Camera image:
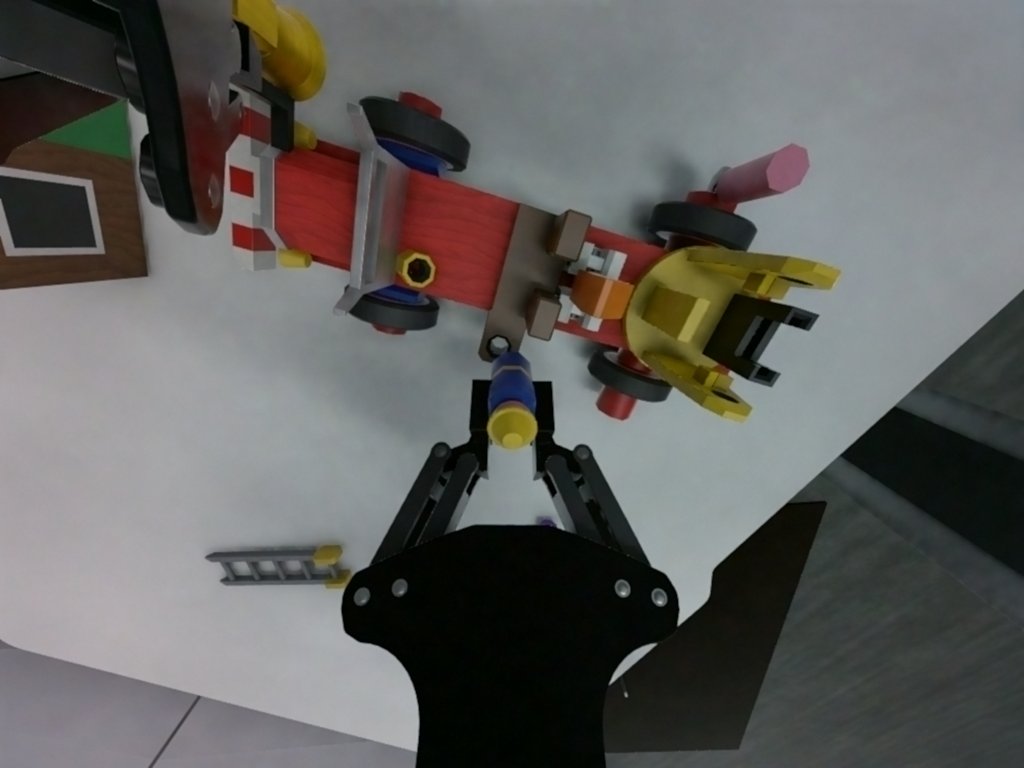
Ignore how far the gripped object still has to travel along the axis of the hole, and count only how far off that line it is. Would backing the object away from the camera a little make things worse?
Yes

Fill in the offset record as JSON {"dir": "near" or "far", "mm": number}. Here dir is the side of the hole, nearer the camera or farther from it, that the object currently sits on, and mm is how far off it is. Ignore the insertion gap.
{"dir": "far", "mm": 2.1}

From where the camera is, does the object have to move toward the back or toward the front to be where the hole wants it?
front

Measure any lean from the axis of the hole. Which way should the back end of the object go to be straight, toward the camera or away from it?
Toward the camera, by 3°.

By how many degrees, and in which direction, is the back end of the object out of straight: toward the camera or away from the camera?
3°, away from the camera

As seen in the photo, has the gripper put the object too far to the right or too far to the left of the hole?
It has put it too far to the right.
